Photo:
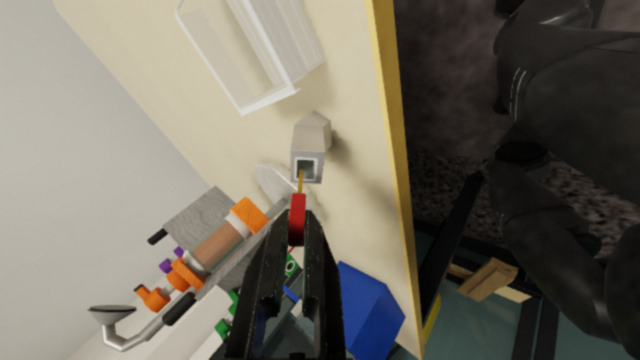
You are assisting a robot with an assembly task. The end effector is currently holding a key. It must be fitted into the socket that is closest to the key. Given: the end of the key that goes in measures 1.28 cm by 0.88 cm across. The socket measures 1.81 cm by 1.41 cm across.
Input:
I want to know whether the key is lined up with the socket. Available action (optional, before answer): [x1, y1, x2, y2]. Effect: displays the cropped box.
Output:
[240, 130, 340, 230]
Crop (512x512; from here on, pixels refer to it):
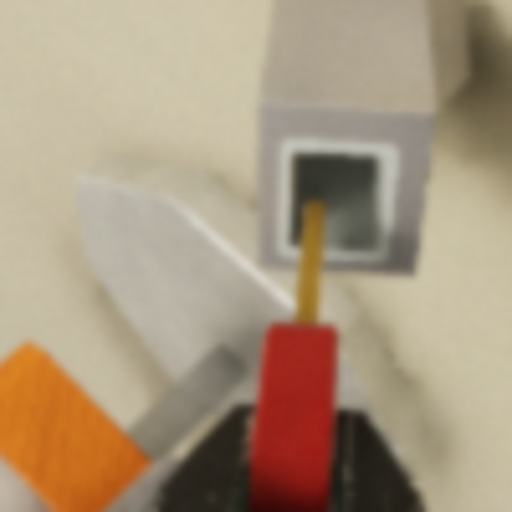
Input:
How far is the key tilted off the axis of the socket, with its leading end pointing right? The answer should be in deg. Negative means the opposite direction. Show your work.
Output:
Leading end at (315, 217)
50 mm back along its center line: (293, 489)
If it were straight, that would be at (298, 477)
The difference has a component of 5.0 px left
At about 8.61 px/mm, that's 5.0 / 8.61 = 0.6 mm
Its rear end leans asin(0.6 / 50) = 1° that way, so its leading end points right
Answer: +1
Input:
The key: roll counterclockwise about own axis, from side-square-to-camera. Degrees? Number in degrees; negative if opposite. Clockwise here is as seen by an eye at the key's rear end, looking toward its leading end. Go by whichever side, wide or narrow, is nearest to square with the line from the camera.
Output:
+3
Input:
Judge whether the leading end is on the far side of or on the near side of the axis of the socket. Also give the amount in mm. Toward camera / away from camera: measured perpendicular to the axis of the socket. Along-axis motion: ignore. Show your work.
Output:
Leading end at (315, 217), socket at (336, 203)
Gap along the axis ≈ 0.9 mm
Pushed straight in, it lands at (315, 214)
Its miss has a component of 11.9 px to the far side
Scale that way ≈ 5.26 px/mm
Offset = 11.9 / 5.26 = 2.3 mm
Answer: Far side, 2.3 mm
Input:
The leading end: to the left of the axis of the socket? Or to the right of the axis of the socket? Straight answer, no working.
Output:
Left
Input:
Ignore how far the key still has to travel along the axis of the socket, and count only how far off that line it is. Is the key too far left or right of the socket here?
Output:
left
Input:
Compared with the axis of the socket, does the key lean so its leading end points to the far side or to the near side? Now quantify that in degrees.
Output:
Near side, 2 degrees
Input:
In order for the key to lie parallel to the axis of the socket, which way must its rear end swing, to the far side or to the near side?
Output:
Near side
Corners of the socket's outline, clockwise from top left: (291, 150), (387, 156), (378, 252), (288, 247)
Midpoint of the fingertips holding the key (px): (299, 418)
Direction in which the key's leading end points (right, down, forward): [-0.01, -0.66, 0.75]
